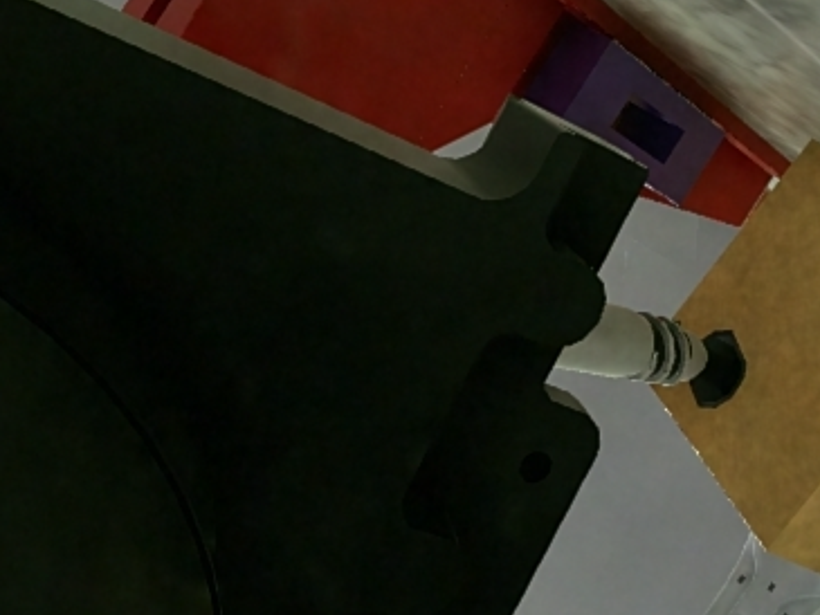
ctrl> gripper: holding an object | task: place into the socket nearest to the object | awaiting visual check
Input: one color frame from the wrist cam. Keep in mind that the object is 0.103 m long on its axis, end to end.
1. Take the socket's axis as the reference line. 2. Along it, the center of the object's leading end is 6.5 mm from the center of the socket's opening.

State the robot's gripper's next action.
Swing the object's back end 11 degrees up in the image and 9 degrees farther from the camera, pivoting on its leading end. Then push it straight in.

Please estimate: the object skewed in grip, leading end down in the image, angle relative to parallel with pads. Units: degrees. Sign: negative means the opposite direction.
-3

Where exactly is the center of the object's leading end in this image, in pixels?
[695, 357]

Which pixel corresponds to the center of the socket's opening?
[715, 368]

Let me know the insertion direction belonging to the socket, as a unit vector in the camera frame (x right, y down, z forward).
[0.73, 0.48, 0.49]

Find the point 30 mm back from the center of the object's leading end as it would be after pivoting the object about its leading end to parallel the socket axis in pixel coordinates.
[600, 305]

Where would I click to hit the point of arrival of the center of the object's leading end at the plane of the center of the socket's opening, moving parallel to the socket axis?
[714, 368]

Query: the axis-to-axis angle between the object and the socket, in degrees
14 degrees
